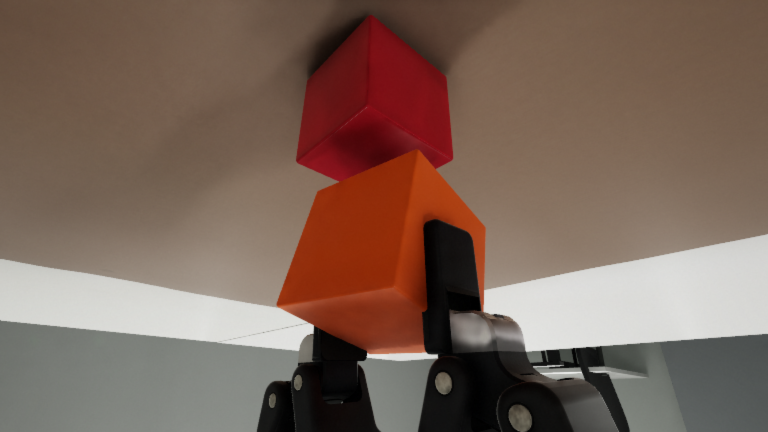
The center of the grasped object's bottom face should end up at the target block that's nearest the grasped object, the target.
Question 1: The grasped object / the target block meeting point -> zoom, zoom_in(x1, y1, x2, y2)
zoom_in(270, 20, 650, 400)
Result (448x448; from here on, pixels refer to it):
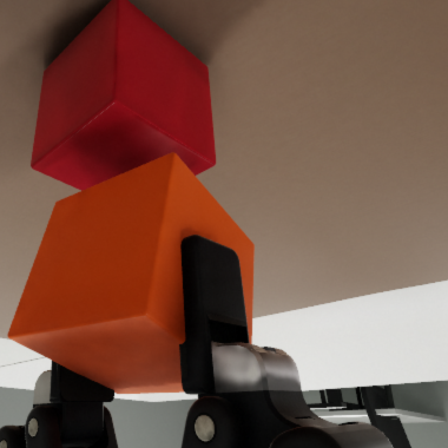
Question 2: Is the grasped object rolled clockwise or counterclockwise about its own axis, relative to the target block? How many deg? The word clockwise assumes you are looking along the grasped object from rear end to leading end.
8° clockwise
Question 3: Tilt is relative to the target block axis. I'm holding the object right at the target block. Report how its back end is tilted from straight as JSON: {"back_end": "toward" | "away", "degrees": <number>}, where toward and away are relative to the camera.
{"back_end": "toward", "degrees": 9}
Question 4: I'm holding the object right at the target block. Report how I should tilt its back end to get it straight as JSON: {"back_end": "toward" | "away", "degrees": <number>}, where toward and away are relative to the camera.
{"back_end": "away", "degrees": 9}
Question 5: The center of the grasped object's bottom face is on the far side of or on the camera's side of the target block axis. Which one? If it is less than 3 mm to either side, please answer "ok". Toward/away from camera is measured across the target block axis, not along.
ok
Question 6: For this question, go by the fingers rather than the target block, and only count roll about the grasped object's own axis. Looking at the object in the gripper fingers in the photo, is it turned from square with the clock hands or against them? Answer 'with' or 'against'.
with
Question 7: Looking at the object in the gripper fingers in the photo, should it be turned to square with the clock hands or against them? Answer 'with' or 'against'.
against
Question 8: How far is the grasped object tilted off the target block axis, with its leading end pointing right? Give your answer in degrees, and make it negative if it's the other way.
10
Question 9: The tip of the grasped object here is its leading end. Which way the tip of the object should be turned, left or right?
It should be turned to the left.
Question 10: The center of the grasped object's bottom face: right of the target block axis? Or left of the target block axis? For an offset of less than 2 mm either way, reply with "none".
right
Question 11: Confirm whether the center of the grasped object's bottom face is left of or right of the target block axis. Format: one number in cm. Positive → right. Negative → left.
1.15
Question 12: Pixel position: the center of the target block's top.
(122, 167)
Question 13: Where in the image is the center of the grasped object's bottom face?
(155, 222)
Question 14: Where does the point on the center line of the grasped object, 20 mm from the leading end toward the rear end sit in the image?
(145, 273)
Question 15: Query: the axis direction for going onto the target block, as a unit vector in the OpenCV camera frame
[0.01, -0.90, 0.44]
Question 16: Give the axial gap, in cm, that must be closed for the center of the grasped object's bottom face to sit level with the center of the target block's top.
2.15 cm
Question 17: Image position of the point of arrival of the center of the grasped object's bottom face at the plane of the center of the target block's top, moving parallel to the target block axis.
(154, 169)
